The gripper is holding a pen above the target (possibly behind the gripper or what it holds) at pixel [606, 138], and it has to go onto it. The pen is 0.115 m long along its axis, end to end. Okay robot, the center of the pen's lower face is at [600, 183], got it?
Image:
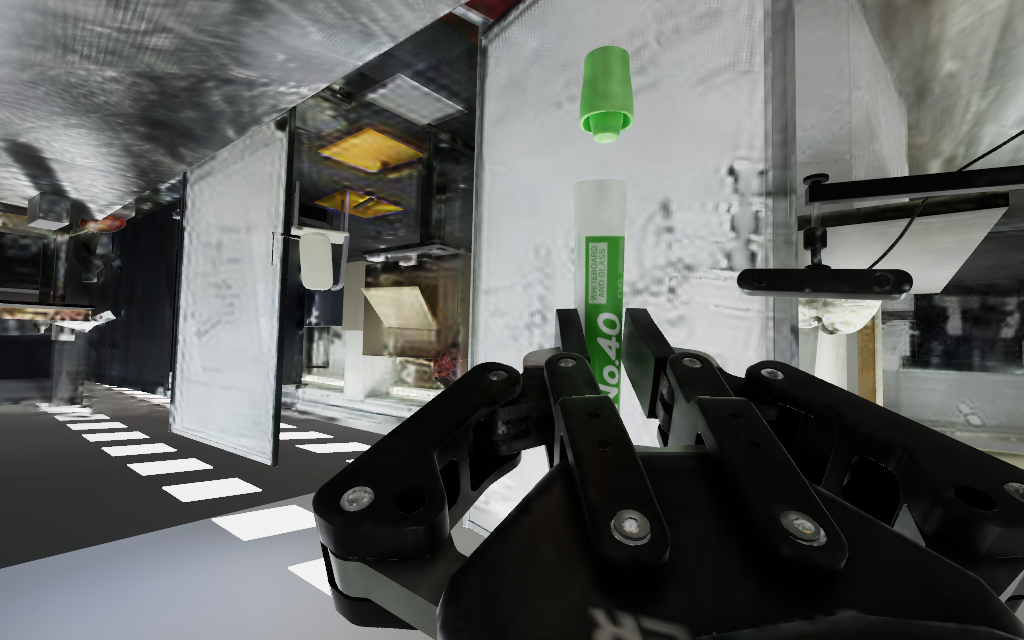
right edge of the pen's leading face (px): [627, 182]
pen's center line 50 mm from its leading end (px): [597, 326]
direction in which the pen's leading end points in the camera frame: [-0.01, -0.99, -0.13]
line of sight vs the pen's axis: 81°
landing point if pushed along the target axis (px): [600, 138]
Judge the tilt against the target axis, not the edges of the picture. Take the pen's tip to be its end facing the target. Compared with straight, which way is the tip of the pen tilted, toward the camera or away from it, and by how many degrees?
Toward the camera, 11°
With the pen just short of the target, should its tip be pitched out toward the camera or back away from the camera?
Back away from the camera
